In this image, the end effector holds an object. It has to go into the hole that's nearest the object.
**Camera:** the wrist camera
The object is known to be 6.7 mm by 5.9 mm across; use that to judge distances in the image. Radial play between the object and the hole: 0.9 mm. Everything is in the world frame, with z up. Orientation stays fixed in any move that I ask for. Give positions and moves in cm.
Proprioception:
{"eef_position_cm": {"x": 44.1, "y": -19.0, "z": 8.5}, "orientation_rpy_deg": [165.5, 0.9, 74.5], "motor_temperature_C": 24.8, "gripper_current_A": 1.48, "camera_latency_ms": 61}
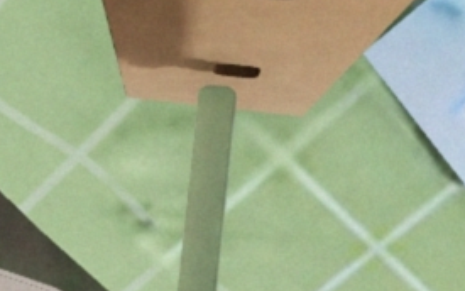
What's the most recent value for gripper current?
1.48 A
